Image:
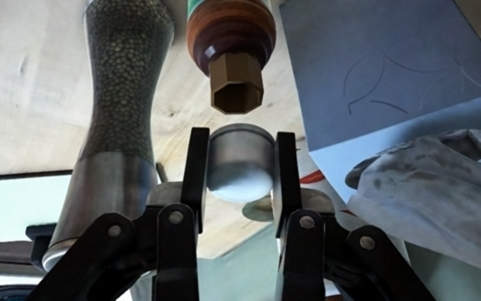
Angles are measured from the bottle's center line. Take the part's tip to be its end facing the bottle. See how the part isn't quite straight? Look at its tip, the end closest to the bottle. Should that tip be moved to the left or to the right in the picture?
Left
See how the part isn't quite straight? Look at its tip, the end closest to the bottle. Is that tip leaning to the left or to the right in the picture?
Right
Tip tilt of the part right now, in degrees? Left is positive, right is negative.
-4.9°
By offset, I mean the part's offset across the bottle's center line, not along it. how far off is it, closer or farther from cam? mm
farther, 7 mm
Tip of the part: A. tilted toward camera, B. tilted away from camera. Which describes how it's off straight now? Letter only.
B
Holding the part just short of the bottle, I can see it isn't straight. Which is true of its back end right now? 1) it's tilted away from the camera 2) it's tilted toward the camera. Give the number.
2
